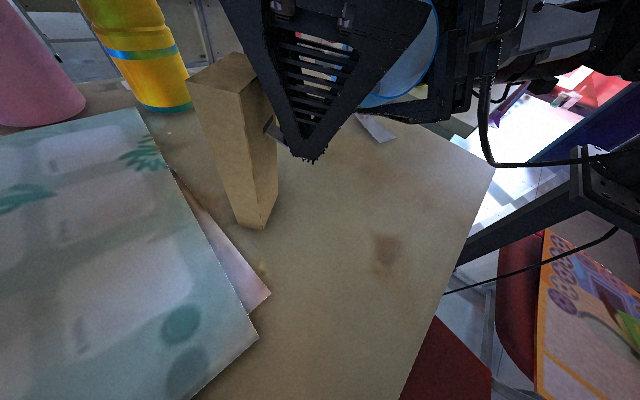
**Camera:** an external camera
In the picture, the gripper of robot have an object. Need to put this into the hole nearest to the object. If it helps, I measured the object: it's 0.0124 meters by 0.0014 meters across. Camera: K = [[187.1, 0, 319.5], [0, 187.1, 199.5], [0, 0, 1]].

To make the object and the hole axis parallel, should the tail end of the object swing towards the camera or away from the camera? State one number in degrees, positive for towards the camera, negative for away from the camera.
11
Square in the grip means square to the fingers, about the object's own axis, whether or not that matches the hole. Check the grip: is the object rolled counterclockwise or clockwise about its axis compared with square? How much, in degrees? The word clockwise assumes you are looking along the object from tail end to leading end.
2° counterclockwise
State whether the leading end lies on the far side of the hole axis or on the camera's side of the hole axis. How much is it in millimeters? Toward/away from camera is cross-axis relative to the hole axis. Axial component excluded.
4.8 mm to the camera's side
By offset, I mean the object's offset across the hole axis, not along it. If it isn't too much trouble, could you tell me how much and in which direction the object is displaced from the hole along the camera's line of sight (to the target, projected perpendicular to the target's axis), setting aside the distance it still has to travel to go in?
4.8 mm toward the camera
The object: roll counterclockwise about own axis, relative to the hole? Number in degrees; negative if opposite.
-4
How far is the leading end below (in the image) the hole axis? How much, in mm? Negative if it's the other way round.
2.3
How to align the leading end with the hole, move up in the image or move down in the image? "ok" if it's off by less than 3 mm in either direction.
ok
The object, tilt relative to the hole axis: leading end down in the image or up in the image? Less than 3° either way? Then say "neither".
Up
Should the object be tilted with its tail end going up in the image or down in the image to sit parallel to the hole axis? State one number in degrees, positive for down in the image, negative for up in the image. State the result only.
-21
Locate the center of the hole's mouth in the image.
(268, 124)
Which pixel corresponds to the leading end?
(269, 128)
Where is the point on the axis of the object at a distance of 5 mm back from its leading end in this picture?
(276, 133)
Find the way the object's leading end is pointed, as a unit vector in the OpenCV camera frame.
[-0.82, -0.49, -0.30]
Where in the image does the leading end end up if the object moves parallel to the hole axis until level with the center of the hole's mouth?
(265, 127)
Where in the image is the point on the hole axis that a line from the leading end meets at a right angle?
(271, 124)
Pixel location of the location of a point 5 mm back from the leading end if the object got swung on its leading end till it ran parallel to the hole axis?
(277, 130)
